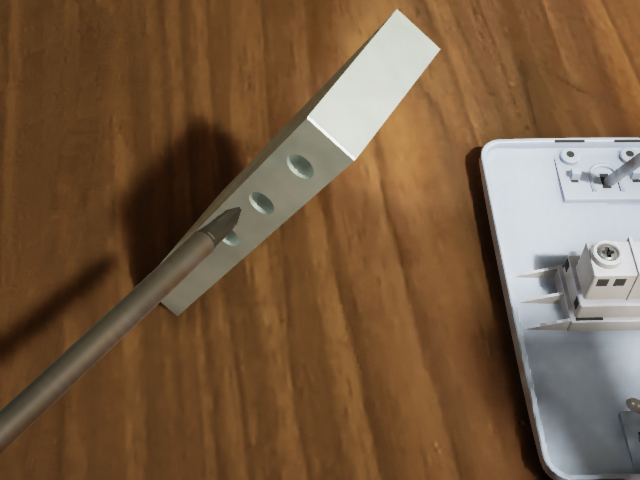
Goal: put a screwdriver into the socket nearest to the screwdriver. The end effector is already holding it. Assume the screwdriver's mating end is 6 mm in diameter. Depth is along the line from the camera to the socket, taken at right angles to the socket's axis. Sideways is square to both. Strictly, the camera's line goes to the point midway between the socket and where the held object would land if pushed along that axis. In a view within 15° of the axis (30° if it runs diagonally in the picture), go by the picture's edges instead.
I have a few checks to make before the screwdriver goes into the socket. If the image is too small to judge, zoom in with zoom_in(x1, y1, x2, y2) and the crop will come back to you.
zoom_in(160, 160, 340, 340)
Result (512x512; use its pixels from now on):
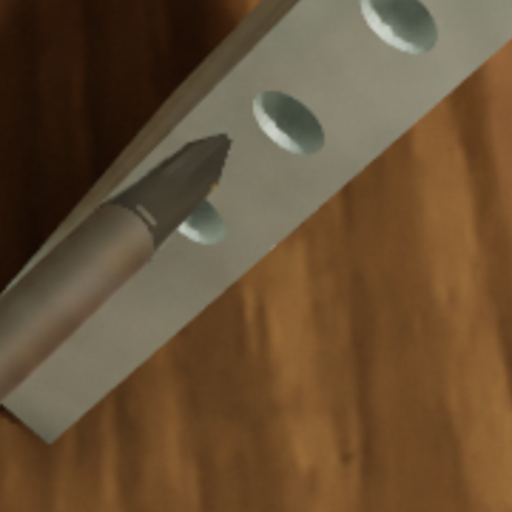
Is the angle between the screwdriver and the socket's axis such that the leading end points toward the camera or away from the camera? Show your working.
If it were straight, the screwdriver would be seen about 57° from end-on
It's seen about 48° from end-on
Its back end leans 57 - 48 = 9° toward the camera, so its leading end points away from the camera
=> away
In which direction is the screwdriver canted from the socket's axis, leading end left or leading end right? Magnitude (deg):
right, 5°
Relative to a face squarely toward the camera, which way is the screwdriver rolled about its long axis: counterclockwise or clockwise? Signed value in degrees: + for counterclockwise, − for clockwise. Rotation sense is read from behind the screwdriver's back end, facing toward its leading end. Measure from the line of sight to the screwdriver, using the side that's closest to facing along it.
-6
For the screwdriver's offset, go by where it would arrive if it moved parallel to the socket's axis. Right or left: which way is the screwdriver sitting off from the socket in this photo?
left
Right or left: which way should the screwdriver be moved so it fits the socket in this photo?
right
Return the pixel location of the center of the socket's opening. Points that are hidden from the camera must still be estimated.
(288, 122)
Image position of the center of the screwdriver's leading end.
(225, 139)
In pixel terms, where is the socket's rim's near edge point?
(303, 104)
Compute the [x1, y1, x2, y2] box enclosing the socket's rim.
[253, 90, 324, 154]
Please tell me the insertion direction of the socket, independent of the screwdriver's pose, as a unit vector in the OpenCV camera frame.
[0.50, -0.66, 0.56]
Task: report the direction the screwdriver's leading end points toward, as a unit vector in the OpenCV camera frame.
[0.49, -0.52, 0.70]
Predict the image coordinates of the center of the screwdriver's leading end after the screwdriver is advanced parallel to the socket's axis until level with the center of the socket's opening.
(264, 92)
